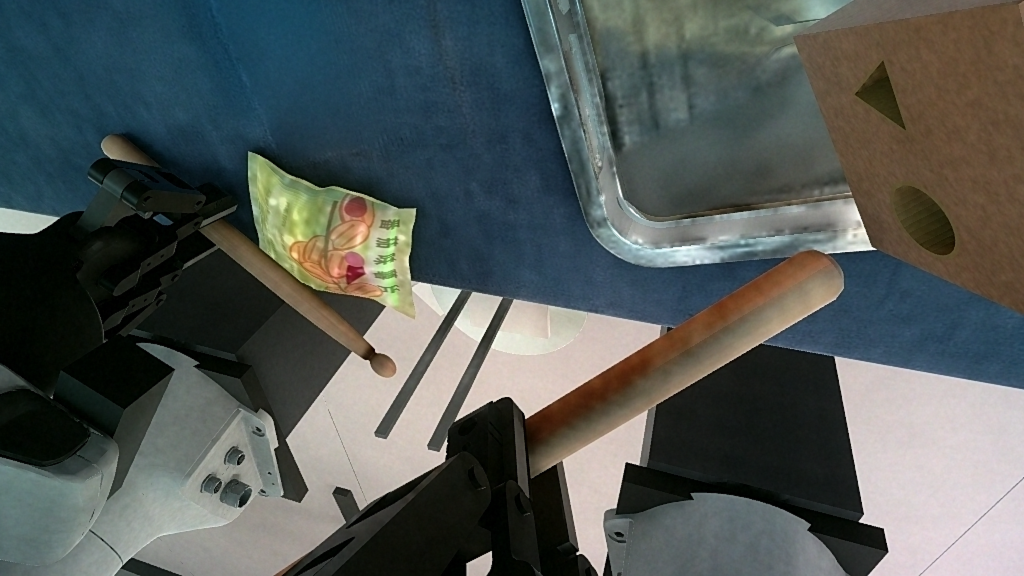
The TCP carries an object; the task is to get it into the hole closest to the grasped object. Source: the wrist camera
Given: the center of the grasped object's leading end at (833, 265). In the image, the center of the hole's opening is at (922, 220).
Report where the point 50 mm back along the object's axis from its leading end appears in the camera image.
(673, 361)
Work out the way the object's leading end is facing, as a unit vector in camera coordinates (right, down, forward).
[0.83, -0.54, -0.15]
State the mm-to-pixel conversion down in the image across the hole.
3.9
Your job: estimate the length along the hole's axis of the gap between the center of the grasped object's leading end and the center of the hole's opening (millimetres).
25.7 mm
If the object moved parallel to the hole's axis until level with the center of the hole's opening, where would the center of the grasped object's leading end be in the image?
(925, 217)
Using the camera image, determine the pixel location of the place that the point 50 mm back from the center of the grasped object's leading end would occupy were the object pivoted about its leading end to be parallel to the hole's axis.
(666, 351)
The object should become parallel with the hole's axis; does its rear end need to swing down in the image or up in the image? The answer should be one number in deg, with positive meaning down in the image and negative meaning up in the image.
-4
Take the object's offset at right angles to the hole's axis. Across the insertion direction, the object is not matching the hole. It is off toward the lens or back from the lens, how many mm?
Toward the lens, 2.2 mm.
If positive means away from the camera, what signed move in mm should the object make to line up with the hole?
+2.2 mm
